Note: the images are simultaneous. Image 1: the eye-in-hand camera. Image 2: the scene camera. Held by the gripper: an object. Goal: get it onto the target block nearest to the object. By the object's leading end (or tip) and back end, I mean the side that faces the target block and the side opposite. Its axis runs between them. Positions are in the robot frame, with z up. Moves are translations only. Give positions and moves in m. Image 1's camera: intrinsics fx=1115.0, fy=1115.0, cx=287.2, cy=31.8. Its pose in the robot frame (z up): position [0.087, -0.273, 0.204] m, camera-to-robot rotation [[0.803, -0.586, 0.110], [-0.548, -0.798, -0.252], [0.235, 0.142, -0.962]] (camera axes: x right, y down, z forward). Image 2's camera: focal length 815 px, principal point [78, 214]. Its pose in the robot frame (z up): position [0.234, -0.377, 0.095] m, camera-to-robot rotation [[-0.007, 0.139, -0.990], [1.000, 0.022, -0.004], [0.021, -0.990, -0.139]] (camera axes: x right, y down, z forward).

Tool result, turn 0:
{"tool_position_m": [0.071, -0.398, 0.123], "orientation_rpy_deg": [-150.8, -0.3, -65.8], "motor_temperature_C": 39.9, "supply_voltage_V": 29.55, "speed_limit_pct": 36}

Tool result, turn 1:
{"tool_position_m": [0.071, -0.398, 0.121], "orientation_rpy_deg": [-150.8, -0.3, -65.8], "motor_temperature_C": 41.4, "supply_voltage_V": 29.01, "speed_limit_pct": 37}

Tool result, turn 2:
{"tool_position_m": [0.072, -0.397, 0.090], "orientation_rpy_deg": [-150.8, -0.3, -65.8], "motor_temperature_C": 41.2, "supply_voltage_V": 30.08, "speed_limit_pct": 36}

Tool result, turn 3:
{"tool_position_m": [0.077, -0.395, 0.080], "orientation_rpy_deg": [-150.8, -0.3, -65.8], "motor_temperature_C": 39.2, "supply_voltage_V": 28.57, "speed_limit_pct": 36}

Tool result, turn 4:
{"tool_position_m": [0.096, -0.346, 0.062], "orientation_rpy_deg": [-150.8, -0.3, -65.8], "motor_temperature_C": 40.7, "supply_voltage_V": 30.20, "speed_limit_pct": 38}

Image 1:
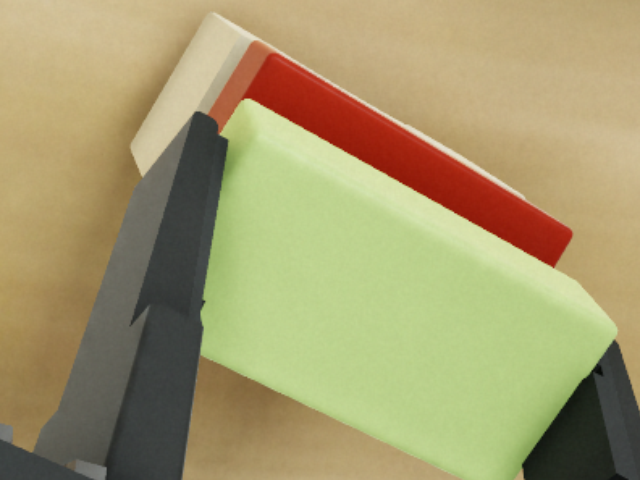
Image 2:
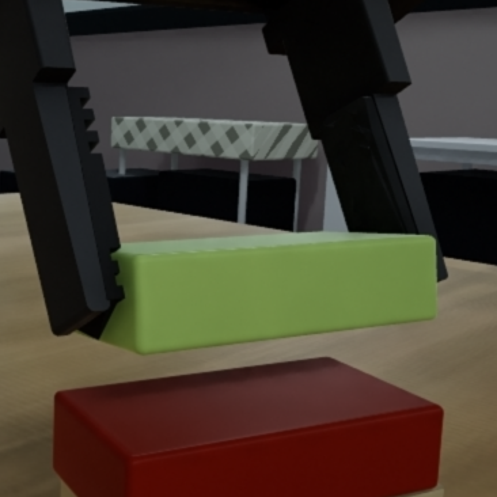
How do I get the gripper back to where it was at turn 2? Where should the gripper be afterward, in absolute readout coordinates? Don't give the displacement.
[0.072, -0.397, 0.090]
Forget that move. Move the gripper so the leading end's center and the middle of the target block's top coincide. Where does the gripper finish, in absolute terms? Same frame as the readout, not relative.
[0.103, -0.347, 0.051]
